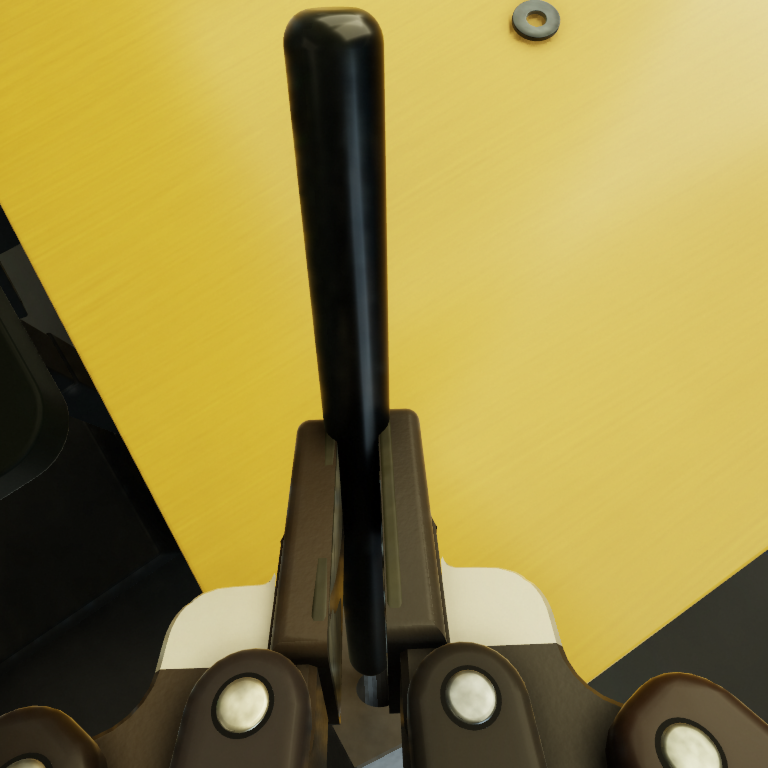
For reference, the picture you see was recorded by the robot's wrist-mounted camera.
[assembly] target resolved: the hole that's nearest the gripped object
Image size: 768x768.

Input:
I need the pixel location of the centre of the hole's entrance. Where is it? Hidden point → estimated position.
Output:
(380, 687)
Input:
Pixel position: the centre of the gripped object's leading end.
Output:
(371, 658)
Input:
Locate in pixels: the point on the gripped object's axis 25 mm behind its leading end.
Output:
(367, 595)
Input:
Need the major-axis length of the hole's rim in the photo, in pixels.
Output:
48
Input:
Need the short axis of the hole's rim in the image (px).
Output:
38
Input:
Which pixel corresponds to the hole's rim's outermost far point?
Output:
(379, 668)
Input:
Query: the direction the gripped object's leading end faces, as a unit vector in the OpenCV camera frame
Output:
[0.02, 0.80, 0.60]
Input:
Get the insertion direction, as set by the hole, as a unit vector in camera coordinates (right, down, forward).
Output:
[0.04, 0.96, 0.29]
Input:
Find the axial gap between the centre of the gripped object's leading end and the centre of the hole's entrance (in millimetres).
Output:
6.3
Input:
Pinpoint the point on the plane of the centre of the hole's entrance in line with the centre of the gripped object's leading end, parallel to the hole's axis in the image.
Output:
(372, 681)
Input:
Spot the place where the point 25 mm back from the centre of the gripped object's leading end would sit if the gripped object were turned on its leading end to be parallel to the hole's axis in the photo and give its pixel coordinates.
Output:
(366, 563)
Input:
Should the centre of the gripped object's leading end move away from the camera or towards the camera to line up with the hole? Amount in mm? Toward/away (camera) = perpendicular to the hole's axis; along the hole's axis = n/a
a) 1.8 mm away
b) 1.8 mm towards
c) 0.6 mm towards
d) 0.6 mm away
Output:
b
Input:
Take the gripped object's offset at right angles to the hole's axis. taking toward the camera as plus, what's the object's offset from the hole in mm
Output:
-1.8 mm
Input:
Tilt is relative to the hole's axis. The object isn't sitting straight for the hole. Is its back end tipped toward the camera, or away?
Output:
Toward
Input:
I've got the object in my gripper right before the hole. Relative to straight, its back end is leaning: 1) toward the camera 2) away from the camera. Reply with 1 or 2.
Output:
1
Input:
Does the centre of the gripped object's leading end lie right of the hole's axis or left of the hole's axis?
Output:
left
